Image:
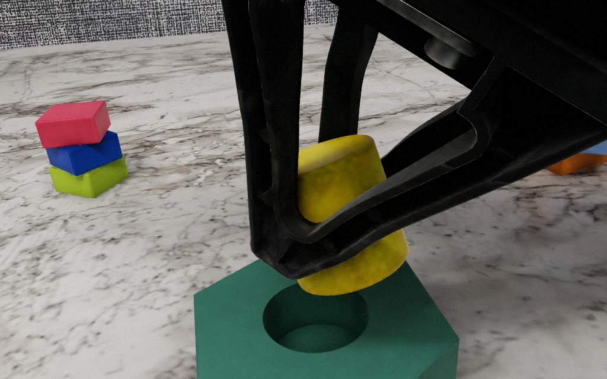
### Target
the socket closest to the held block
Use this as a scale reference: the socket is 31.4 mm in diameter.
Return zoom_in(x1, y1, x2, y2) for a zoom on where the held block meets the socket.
zoom_in(180, 49, 510, 379)
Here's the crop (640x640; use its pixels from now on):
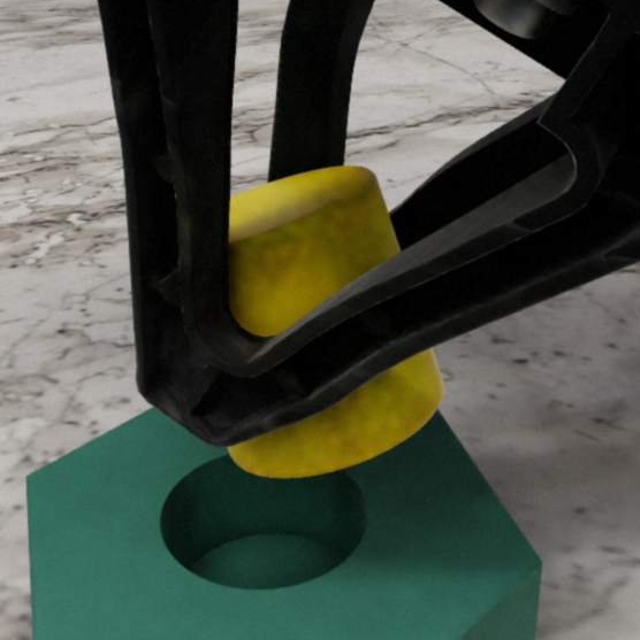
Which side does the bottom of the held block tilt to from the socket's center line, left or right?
Right
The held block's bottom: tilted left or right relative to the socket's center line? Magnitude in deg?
16° right
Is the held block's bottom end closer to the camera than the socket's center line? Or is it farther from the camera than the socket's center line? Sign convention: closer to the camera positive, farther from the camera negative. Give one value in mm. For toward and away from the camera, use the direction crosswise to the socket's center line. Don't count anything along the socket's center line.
8.2
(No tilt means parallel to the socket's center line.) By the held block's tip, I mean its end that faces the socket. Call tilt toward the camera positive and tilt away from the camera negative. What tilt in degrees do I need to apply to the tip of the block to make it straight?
-11°
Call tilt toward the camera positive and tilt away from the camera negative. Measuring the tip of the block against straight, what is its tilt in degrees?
+11°
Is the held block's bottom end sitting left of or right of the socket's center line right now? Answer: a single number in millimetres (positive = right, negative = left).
11.0
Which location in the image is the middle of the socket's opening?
(263, 512)
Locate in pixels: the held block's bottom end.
(336, 419)
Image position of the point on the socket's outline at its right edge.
(367, 509)
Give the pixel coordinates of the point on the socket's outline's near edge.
(263, 589)
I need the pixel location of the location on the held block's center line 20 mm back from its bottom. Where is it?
(288, 284)
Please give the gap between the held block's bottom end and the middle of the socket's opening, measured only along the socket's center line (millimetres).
22.7
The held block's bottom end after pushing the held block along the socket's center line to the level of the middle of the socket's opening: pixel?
(340, 548)
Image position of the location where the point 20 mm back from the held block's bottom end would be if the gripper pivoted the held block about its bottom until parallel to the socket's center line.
(333, 288)
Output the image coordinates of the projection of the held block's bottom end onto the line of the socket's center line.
(254, 388)
